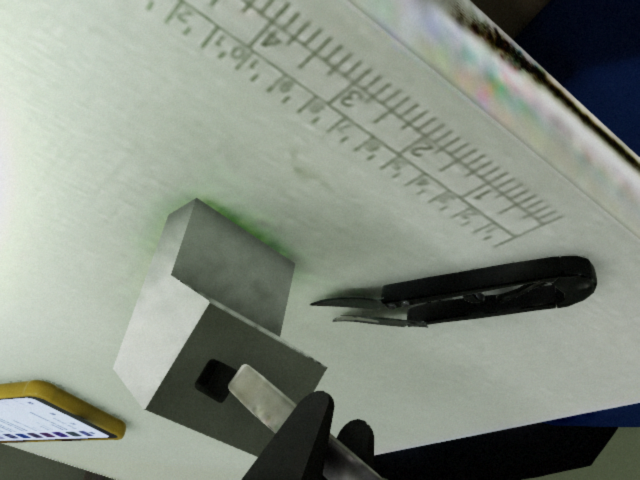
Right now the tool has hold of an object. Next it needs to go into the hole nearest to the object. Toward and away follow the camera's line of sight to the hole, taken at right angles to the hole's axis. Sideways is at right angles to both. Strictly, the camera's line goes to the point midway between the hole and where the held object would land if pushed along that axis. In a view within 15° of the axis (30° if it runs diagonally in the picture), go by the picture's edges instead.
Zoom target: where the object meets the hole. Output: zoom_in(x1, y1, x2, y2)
zoom_in(180, 230, 380, 430)
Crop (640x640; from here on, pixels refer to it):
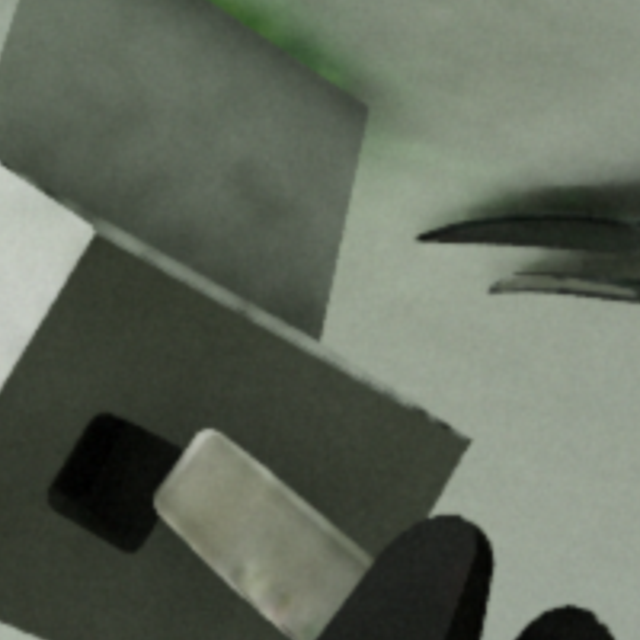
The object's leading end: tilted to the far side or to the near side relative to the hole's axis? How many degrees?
Far side, 1 degree
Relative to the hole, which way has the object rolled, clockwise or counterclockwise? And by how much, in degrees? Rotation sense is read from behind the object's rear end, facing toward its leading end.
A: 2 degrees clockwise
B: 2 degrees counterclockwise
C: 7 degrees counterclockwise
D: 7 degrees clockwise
D
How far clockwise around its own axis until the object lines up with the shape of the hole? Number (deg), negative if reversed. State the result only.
-7
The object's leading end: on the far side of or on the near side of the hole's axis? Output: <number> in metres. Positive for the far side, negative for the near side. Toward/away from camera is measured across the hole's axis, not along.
-0.0051
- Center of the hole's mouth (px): [117, 482]
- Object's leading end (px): [187, 470]
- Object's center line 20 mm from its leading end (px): [304, 572]
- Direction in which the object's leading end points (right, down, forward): [-0.51, -0.17, 0.85]
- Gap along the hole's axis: 0.0148 m
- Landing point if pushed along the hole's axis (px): [112, 407]
